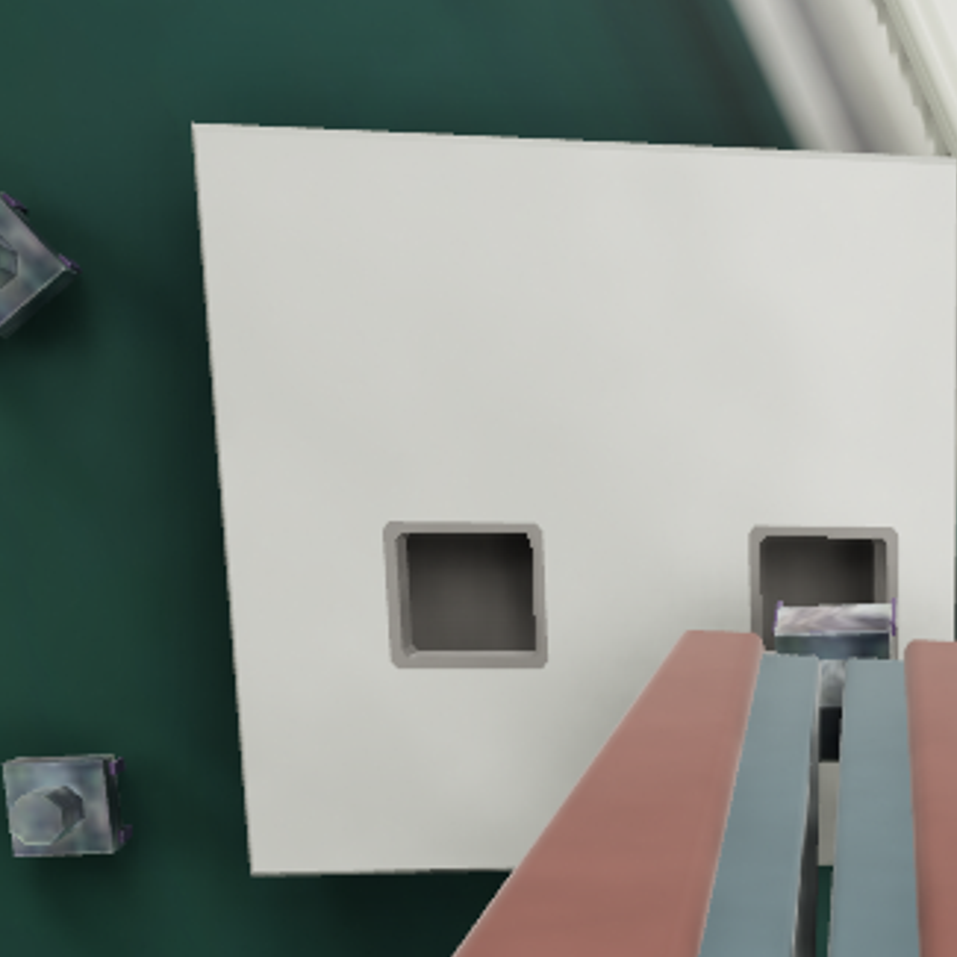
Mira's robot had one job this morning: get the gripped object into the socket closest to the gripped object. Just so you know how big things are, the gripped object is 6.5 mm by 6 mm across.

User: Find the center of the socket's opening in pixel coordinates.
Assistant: (824, 597)
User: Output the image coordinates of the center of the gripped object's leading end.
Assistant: (840, 644)
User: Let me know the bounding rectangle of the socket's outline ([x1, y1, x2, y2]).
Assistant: [760, 536, 887, 657]
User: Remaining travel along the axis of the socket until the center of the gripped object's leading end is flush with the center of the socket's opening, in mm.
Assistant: Can't tell exactly when looking along the axis: about 0 to 13 mm. A side view would settle it.
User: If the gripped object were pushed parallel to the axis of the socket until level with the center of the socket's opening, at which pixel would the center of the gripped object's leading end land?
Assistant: (826, 636)
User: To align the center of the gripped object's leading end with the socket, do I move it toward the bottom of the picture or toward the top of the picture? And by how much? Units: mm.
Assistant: up, 2.2 mm
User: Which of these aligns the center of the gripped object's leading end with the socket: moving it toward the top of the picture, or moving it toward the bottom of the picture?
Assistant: up
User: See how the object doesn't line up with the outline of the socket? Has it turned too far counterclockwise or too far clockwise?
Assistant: counterclockwise
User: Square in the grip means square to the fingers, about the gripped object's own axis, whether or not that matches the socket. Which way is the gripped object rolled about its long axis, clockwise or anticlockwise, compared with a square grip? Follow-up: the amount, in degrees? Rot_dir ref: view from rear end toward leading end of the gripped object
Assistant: anticlockwise, 5 degrees
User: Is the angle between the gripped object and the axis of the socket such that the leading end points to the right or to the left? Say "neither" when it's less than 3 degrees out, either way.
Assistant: right
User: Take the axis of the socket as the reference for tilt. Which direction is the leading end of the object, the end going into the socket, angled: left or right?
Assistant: right
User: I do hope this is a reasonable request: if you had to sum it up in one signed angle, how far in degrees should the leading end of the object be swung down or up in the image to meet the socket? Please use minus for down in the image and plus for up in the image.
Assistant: -22°
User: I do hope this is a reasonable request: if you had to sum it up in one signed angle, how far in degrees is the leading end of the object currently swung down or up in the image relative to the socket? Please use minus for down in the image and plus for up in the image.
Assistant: +22°
